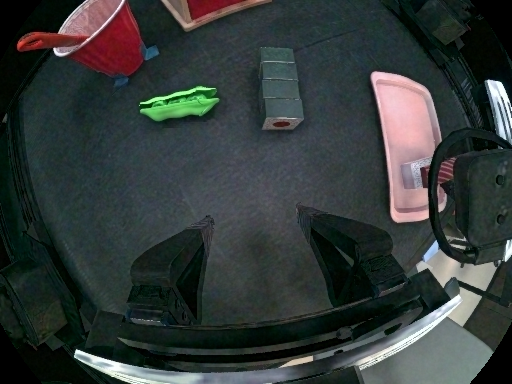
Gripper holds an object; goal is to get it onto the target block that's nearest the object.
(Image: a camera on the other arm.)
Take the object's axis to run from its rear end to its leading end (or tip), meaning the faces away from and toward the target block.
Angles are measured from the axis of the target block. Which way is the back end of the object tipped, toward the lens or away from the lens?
Toward the lens
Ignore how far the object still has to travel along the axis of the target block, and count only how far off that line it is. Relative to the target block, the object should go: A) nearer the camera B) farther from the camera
B
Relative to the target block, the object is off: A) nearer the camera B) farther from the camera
A
